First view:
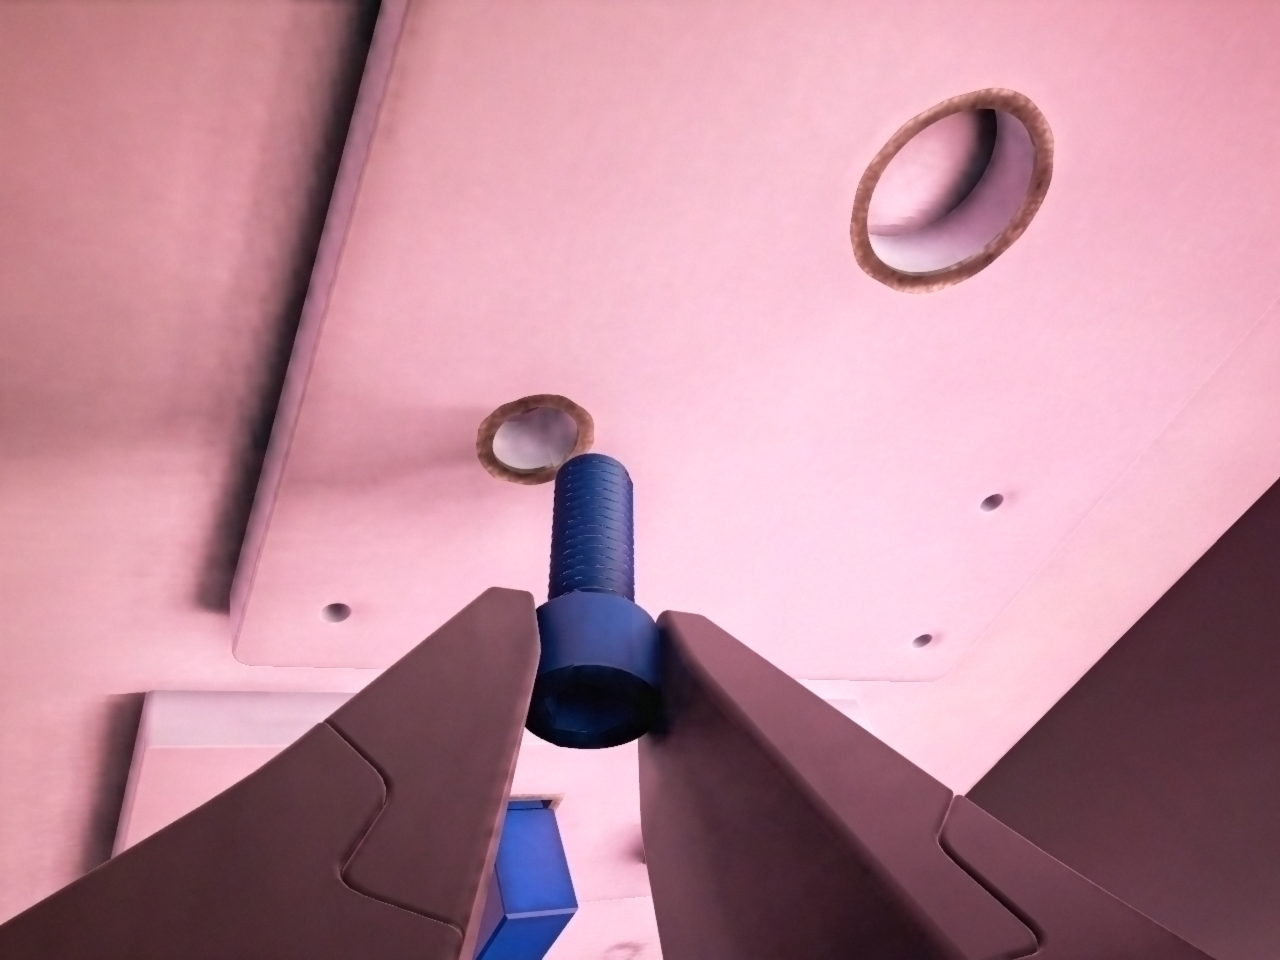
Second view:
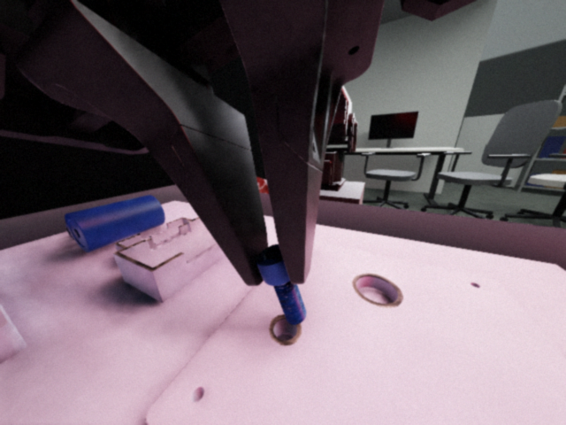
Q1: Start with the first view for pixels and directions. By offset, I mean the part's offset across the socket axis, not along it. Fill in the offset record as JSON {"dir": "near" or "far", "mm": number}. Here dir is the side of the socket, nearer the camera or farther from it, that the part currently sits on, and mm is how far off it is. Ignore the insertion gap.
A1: {"dir": "far", "mm": 1}
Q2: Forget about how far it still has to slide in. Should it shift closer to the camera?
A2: Yes
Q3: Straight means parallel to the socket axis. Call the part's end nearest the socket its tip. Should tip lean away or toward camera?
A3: toward
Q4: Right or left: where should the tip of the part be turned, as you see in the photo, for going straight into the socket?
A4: left
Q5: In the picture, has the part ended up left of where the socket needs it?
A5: No
